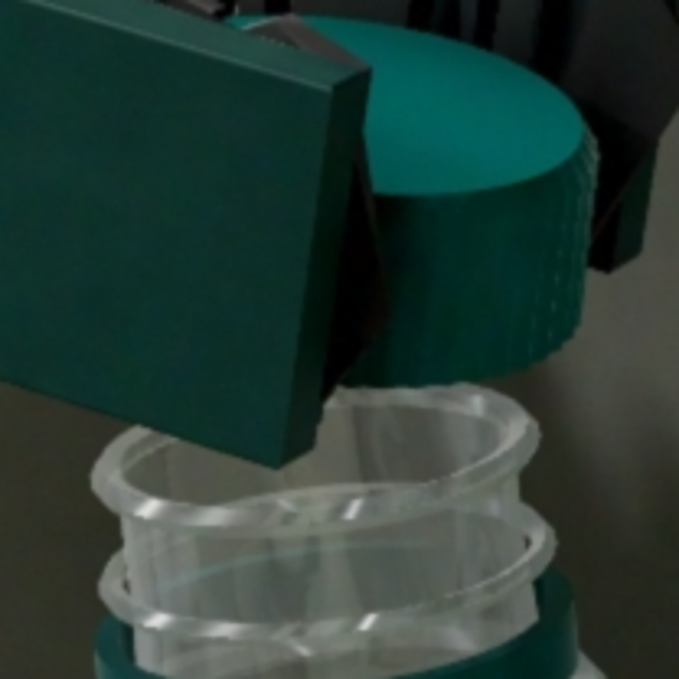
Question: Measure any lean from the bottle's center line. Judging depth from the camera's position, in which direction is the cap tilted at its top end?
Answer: Toward the camera's position
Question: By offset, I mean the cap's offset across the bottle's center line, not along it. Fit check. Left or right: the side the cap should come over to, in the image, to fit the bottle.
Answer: Left
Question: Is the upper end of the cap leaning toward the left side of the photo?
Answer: No
